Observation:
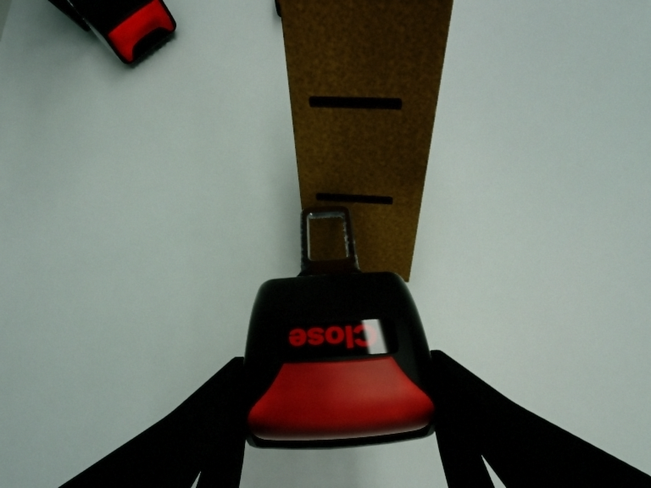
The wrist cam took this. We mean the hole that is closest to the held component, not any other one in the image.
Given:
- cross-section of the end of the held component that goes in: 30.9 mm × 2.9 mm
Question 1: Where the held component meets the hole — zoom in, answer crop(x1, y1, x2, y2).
crop(120, 138, 470, 488)
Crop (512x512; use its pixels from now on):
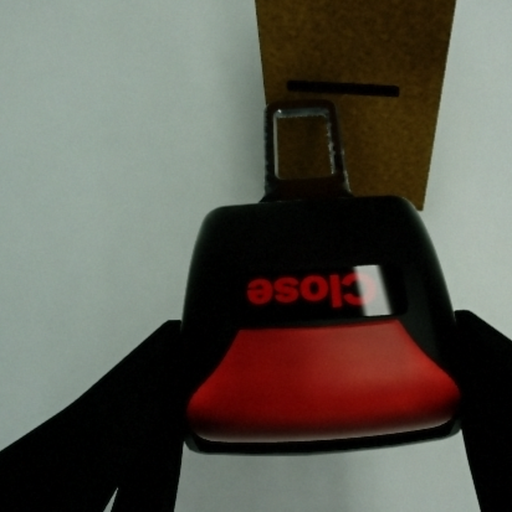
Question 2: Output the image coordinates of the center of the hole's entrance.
[342, 88]
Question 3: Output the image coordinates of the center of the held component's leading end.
[299, 102]
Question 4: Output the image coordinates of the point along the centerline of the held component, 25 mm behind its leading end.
[305, 170]
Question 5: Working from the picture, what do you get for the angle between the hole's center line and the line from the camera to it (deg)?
39
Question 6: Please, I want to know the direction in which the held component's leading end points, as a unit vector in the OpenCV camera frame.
[-0.05, -0.73, 0.68]
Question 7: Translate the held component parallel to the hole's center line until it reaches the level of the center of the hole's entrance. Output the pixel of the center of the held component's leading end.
[304, 79]
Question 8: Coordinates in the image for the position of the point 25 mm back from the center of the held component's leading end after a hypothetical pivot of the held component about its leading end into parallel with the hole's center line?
[285, 168]
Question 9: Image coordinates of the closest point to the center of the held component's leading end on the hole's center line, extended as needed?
[339, 111]
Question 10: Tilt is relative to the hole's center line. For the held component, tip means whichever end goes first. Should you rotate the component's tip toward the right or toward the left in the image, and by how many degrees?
Toward the right, 11°
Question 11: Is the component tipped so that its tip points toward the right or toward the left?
Its tip points toward the left.
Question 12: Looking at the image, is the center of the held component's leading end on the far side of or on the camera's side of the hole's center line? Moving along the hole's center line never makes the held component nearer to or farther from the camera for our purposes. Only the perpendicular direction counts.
camera's side
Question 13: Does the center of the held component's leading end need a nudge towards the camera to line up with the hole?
no
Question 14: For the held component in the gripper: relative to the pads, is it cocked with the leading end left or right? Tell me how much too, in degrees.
2 degrees left
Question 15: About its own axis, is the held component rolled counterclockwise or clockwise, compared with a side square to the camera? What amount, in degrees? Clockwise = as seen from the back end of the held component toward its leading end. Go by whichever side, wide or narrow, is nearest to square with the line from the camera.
1 degree clockwise
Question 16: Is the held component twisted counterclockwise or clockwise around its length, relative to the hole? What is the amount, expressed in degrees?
1 degree clockwise
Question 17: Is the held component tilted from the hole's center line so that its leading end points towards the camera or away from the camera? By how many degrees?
0 degrees
